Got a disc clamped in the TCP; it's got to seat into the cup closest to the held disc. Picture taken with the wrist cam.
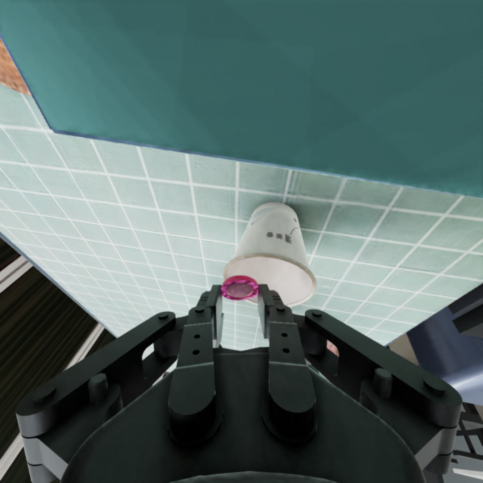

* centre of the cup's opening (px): [267, 284]
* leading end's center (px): [239, 284]
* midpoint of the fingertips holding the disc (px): [240, 299]
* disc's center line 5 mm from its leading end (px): [239, 290]
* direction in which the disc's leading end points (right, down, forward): [-0.02, -0.70, 0.71]
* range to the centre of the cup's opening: 16.3 cm
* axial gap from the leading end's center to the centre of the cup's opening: 5 mm
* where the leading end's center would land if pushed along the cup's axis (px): [241, 278]
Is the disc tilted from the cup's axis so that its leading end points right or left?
left
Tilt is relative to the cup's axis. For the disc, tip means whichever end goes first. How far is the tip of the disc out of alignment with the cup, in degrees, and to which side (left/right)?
11 degrees, left
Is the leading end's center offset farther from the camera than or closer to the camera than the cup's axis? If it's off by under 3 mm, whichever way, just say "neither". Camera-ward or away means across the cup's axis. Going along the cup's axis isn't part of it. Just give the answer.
neither
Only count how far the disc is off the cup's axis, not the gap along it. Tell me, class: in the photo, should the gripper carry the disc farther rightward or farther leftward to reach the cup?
It should carry it farther rightward.
